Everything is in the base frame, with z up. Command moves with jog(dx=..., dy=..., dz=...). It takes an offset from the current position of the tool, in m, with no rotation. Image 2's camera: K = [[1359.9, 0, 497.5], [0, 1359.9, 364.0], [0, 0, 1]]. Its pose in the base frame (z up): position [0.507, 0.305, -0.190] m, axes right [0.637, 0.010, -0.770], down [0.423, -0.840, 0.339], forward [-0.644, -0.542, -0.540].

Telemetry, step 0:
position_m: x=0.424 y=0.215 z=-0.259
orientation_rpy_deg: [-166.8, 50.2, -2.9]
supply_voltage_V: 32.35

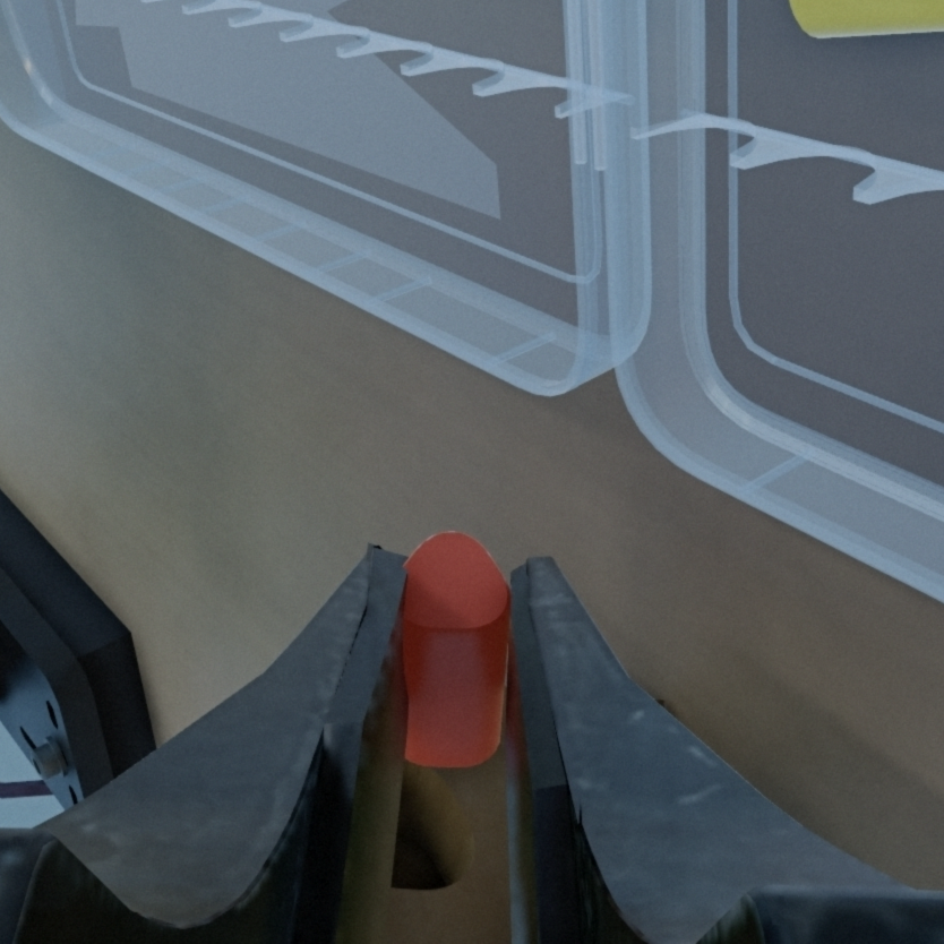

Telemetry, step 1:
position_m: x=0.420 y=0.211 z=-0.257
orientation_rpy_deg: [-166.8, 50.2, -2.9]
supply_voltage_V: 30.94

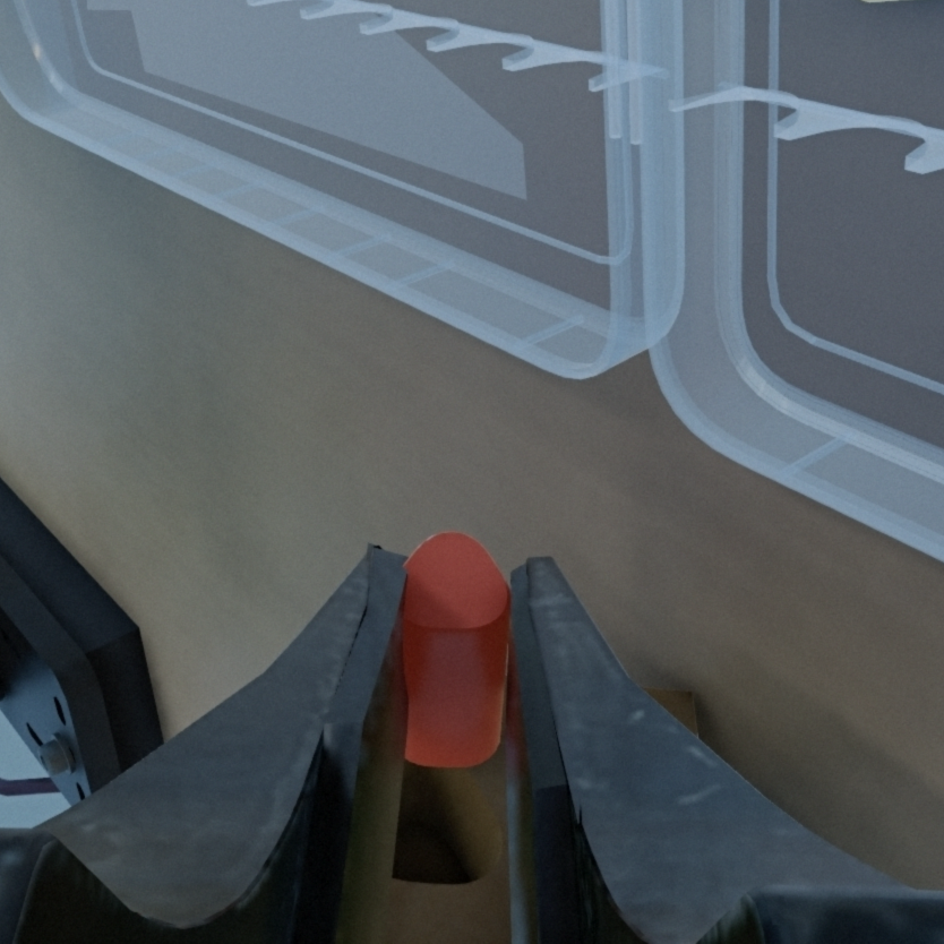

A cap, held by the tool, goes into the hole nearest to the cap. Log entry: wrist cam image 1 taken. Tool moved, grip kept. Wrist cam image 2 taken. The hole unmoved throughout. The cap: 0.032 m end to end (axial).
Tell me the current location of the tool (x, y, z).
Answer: x=0.420 y=0.211 z=-0.257

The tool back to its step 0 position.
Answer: jog(dx=0.004, dy=0.004, dz=-0.002)
